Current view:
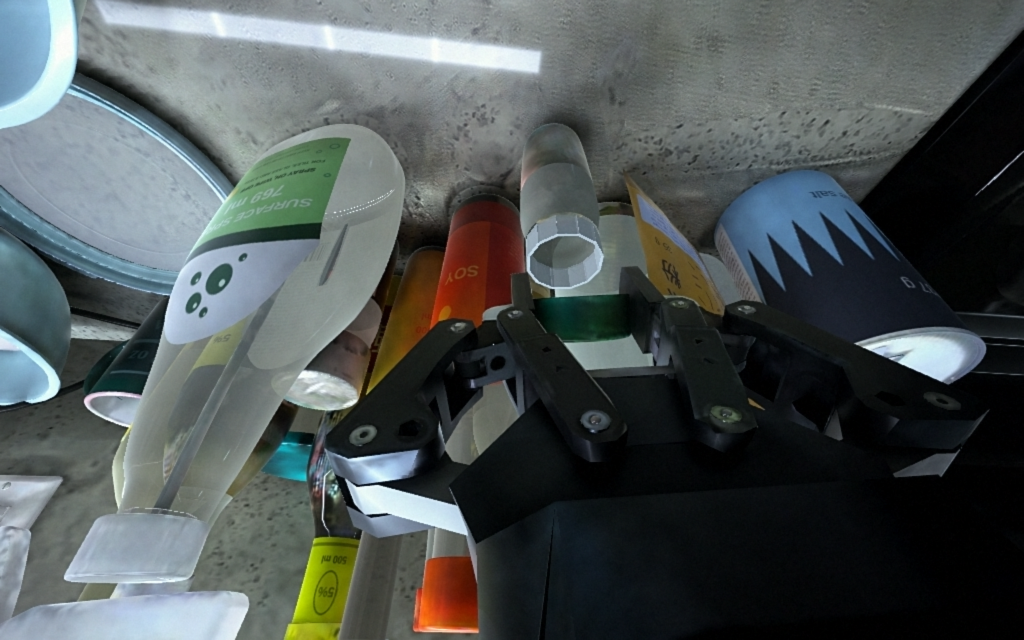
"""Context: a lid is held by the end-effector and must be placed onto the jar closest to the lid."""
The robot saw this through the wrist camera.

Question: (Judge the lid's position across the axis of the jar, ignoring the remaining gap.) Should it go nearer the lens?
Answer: No
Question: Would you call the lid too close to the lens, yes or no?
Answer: Yes
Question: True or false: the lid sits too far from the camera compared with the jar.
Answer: False
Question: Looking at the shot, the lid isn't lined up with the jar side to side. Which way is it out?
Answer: Right
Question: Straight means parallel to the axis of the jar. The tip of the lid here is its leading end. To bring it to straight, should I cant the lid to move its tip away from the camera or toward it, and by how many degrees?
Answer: Tip away from the camera, 40°
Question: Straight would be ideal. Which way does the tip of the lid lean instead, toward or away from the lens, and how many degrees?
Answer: Toward the lens, 40°
